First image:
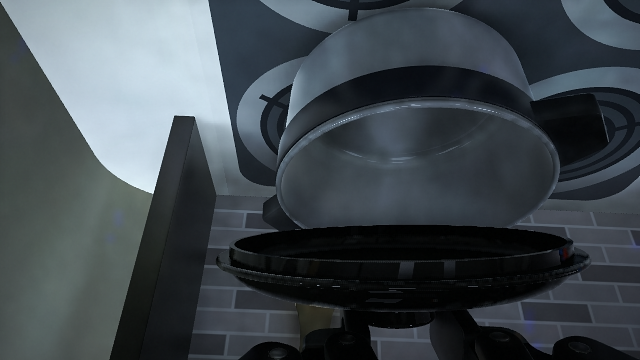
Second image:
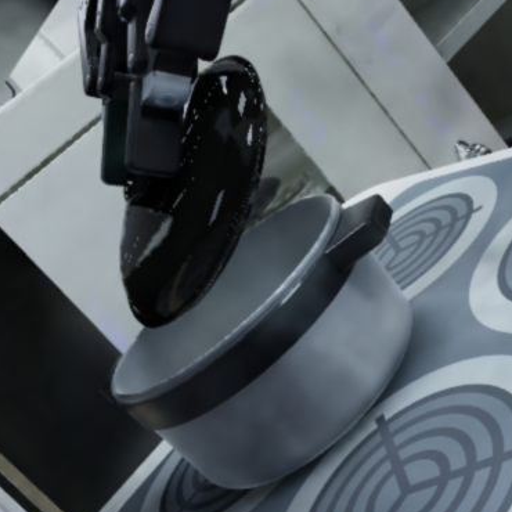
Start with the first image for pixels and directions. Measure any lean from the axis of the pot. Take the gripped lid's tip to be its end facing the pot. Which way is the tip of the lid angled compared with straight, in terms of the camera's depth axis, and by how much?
Toward the camera, 32°
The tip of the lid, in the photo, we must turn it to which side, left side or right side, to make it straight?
left
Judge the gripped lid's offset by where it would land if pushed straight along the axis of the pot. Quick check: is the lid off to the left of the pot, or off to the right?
It's off to the left.
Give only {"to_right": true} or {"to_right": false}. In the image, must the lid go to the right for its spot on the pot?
{"to_right": true}
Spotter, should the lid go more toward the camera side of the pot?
No
